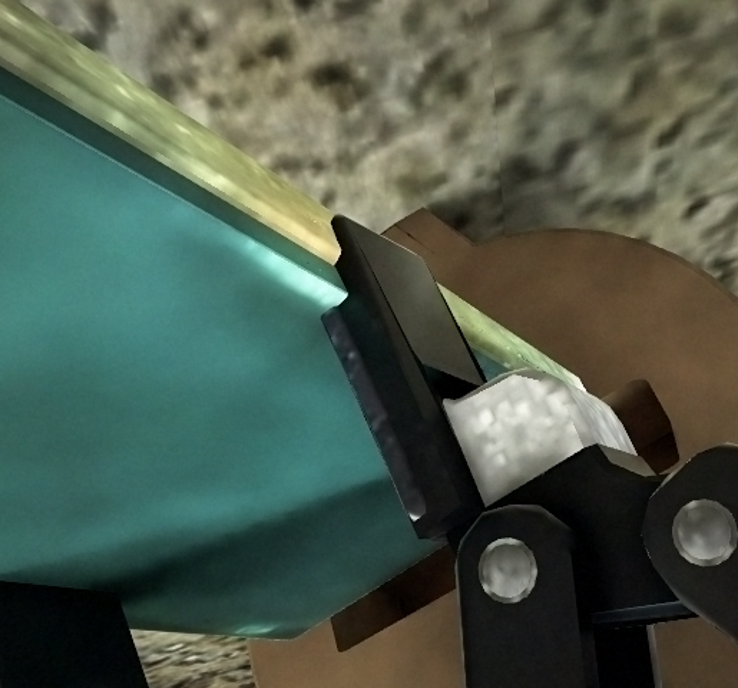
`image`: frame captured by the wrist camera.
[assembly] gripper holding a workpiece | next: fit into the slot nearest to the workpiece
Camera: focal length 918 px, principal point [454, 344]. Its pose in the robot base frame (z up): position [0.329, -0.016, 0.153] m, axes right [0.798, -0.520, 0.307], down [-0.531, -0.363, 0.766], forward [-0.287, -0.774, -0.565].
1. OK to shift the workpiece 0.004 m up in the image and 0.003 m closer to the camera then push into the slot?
Not yet. Tilt the workpiece's back end 3 degrees up in the image, pivoting on its leading end. Then make that move, and guide it straight in.
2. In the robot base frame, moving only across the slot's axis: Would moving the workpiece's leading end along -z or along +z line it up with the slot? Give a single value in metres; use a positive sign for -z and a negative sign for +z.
0.000
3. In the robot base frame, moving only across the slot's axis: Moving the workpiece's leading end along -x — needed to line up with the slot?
No
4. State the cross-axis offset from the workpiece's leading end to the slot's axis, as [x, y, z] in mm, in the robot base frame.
[4.4, 0.0, -0.5]
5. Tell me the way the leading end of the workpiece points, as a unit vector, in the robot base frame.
[0.03, -1.00, -0.05]
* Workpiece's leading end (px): [431, 516]
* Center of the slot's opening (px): [486, 518]
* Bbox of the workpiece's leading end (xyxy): [278, 379, 613, 642]
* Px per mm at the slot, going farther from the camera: 4.4
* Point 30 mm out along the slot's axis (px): [399, 480]
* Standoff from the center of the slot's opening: 0.013 m
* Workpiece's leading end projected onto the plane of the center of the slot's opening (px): [468, 531]
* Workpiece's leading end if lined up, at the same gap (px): [450, 503]
